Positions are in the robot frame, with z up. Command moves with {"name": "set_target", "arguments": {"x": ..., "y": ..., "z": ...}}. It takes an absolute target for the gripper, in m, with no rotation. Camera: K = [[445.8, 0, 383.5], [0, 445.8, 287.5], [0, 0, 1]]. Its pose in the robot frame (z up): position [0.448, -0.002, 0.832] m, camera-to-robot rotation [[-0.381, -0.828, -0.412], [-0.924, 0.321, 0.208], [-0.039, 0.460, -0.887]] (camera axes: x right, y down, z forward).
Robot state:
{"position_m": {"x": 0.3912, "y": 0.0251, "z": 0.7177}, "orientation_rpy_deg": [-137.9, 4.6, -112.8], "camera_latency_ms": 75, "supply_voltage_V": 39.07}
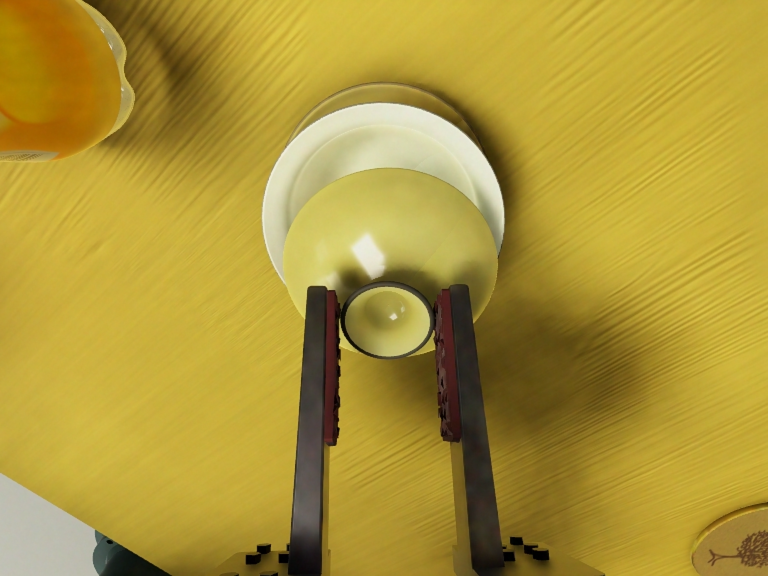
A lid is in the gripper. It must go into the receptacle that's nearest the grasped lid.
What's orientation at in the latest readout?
[-137.9, 4.6, -112.8]
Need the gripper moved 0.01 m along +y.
{"name": "set_target", "arguments": {"x": 0.3912, "y": 0.0351, "z": 0.7177}}
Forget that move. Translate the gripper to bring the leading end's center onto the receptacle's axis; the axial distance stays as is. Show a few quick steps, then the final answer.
Now at {"x": 0.3912, "y": 0.0251, "z": 0.7177}
Move by {"x": 0.0101, "y": -0.0008, "z": 0.0000}
x: 0.3912 + 0.0101 = 0.4013
y: 0.0251 - 0.0008 = 0.0243
z: 0.7177 + 0.0000 = 0.7177
=> {"name": "set_target", "arguments": {"x": 0.4013, "y": 0.0243, "z": 0.7177}}
